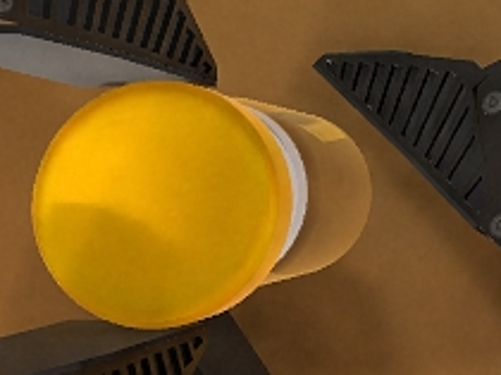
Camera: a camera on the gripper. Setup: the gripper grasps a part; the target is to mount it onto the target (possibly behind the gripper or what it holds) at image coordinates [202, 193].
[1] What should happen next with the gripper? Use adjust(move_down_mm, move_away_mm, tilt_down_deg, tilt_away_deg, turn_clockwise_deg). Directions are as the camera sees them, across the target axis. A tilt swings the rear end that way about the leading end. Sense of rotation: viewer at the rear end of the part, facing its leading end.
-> adjust(-1.8, 0.4, 1, 2, 0)
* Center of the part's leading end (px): (177, 203)
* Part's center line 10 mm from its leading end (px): (156, 203)
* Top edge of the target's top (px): (203, 97)
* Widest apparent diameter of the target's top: 194 px
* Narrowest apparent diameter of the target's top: 185 px
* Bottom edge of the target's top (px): (201, 291)
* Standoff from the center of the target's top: 13.1 mm
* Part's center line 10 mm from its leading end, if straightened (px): (154, 204)
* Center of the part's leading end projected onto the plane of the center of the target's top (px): (204, 202)
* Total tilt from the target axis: 2 degrees
